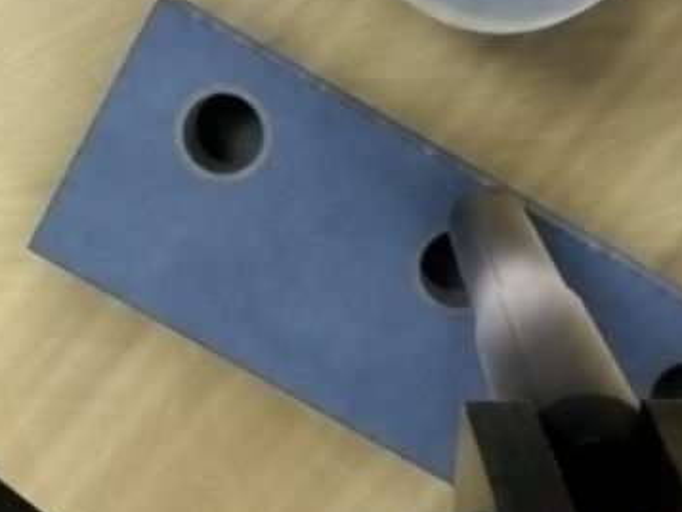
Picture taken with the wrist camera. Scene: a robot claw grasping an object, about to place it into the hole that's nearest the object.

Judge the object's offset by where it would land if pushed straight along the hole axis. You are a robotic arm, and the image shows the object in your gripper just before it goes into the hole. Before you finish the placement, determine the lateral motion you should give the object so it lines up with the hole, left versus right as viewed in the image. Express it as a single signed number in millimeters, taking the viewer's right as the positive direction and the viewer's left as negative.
-4.8 mm
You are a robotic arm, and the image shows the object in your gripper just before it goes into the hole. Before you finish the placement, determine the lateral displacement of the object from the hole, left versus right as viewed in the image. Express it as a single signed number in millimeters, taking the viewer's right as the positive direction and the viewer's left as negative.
+4.8 mm
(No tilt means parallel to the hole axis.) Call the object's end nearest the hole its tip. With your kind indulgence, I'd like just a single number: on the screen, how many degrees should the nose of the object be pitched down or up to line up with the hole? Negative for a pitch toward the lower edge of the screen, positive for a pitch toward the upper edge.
-6.6°
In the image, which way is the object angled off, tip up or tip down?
Tip up
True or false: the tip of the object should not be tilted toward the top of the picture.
True
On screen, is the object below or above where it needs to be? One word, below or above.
above
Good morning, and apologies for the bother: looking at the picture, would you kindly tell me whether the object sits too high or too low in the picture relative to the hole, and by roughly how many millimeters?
Too high, by 9.7 mm
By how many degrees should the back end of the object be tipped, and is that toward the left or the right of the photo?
2.7°, toward the left.
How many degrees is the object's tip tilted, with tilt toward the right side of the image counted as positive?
-2.7°
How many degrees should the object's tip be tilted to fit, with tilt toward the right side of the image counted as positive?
2.7°
